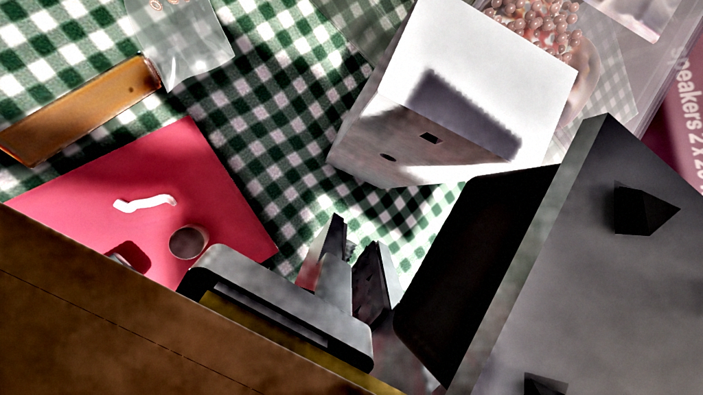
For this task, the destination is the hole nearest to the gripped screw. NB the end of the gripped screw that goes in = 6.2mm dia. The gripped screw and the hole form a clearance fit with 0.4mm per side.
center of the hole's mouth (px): [388, 157]
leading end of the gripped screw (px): [350, 241]
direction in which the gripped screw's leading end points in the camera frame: [0.45, -0.89, -0.06]
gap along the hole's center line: 34.0 mm
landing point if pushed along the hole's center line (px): [386, 158]

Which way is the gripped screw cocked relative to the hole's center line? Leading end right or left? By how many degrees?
3.0° right

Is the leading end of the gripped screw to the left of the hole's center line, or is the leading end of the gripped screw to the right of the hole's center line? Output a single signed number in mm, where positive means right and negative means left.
-0.2
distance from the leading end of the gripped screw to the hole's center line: 2.4 mm
